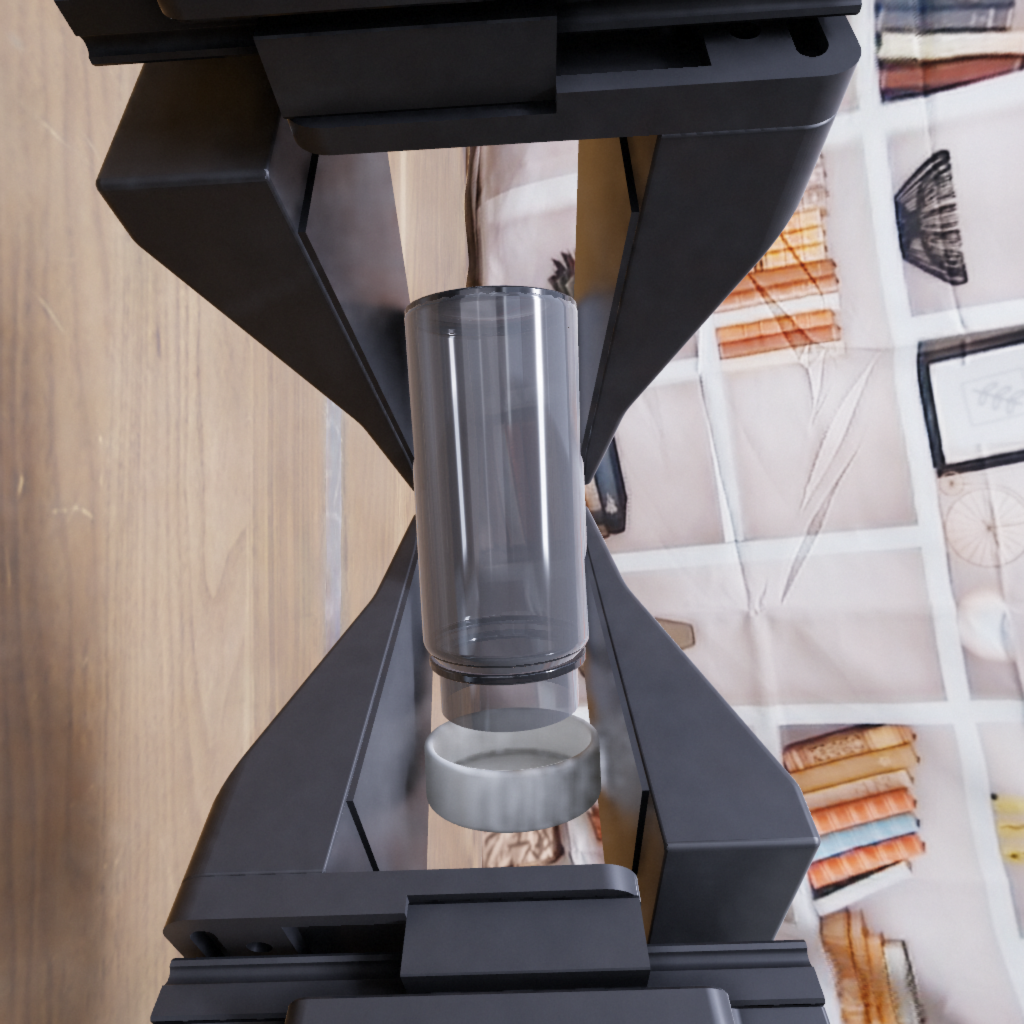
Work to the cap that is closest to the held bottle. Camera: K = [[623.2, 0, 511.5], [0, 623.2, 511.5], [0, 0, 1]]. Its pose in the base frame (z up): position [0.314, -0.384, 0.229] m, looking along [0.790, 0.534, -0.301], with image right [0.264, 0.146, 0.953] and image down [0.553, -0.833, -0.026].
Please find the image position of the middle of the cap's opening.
(511, 735)

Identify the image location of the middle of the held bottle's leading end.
(510, 702)

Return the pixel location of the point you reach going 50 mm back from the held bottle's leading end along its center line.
(498, 475)

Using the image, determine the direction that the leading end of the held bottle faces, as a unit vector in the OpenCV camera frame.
[0.05, 1.00, 0.08]

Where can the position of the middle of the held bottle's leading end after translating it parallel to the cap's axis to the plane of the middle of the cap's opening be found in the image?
(510, 718)

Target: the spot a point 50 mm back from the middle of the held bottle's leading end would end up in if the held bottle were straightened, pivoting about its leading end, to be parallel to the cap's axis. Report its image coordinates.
(500, 475)

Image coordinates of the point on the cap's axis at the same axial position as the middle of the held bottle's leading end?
(510, 717)

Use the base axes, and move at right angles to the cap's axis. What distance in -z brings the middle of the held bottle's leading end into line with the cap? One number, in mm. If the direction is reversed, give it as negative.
-3

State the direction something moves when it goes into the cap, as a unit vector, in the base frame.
[0.58, -0.82, 0.01]

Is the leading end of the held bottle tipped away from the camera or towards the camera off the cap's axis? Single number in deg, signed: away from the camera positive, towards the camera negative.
+3

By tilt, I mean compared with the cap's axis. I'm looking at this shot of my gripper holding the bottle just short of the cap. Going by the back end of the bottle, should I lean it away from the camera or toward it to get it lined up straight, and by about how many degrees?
Away from the camera, 3°

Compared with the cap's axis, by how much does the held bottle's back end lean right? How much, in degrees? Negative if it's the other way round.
0

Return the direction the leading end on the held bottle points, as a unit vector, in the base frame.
[0.62, -0.78, 0.00]

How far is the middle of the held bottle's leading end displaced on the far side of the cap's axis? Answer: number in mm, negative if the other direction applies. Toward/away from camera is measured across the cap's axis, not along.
+10

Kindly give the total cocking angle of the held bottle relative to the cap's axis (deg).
3°
